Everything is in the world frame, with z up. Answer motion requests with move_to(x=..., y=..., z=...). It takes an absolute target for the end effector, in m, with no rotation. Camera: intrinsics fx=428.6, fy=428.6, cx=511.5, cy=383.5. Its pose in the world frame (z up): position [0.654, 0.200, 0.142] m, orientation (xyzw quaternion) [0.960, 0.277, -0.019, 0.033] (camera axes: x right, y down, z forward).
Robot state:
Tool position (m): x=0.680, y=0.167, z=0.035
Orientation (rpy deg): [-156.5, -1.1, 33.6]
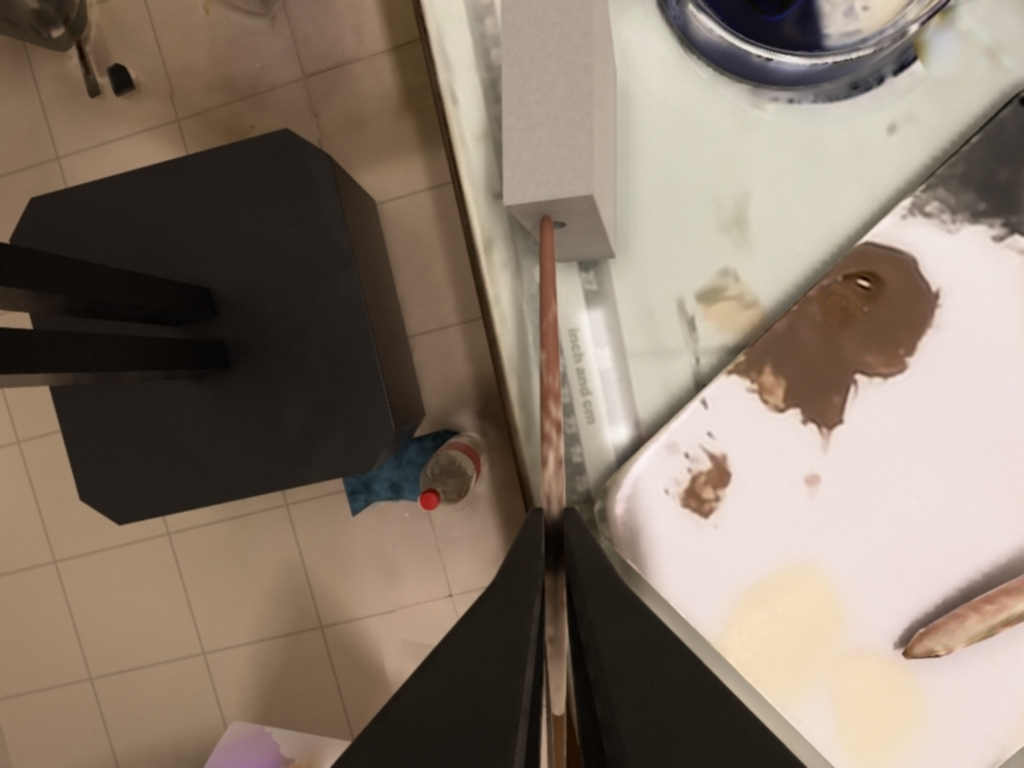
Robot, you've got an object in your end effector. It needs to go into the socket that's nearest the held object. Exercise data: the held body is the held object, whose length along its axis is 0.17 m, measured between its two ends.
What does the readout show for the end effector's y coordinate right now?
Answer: 0.167
